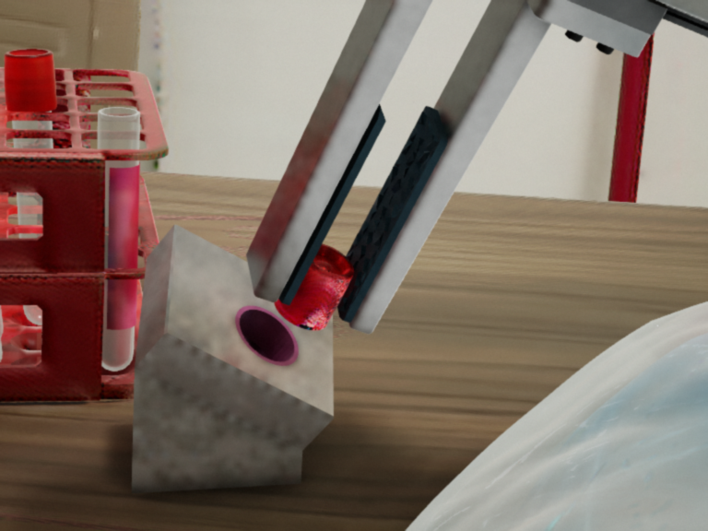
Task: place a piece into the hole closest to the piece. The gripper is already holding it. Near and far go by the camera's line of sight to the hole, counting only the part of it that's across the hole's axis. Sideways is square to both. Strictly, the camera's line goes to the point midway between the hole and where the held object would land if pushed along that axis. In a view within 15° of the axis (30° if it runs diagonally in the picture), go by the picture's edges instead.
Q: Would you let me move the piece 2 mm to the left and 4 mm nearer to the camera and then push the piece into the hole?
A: No. That move goes the wrong way. Swing the piece's tail end 12° to the right and 3° nearer to the camera, pivoting on its leading end. Shift the piece 2 mm to the left and 4 mm further from the camera. Then push it straight in.
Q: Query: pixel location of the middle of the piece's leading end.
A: (300, 311)
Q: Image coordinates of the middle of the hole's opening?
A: (267, 335)
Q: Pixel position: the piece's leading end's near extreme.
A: (289, 322)
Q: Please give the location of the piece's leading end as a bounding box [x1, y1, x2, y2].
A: [273, 292, 326, 331]
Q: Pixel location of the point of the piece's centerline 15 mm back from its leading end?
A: (326, 264)
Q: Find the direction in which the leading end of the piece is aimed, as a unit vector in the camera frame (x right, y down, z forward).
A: [-0.44, 0.77, 0.46]
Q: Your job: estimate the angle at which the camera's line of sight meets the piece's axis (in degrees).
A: 61°
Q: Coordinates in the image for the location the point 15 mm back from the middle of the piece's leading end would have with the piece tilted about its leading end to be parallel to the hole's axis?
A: (335, 272)
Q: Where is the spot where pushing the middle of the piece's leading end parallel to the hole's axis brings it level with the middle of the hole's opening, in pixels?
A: (267, 347)
